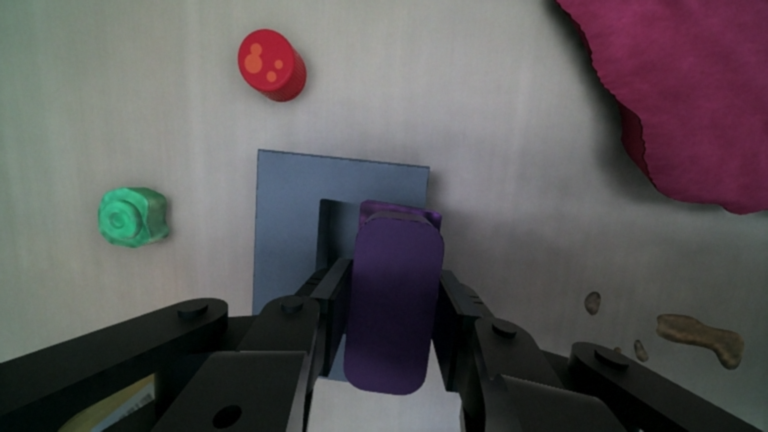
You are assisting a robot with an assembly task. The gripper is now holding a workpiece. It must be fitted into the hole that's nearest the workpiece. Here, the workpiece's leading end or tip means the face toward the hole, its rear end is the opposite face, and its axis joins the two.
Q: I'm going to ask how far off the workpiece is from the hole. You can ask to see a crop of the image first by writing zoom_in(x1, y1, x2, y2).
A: zoom_in(270, 140, 560, 430)
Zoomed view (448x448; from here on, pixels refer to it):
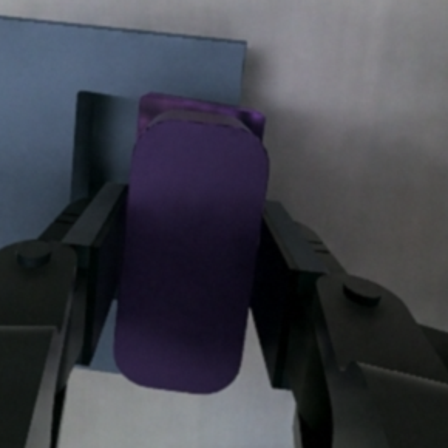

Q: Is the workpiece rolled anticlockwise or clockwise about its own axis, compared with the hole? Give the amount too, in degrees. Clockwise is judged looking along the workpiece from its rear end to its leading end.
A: 0 degrees

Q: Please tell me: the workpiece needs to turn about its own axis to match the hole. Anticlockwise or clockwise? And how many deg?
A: 0 degrees

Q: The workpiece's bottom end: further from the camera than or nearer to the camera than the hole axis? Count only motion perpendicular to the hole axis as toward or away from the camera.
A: nearer

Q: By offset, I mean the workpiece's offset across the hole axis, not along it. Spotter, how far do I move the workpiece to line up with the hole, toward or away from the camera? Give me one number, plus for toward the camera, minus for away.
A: -6.0 mm
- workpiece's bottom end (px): (188, 205)
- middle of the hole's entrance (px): (121, 202)
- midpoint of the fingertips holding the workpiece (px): (188, 237)
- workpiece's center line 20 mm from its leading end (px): (188, 233)
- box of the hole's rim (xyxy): [63, 90, 185, 307]
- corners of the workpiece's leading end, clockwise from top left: (147, 91), (256, 103), (227, 311), (126, 298)
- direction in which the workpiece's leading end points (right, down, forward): [0.04, -0.12, 0.99]
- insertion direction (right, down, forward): [0.05, -0.13, 0.99]
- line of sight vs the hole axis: 23 degrees
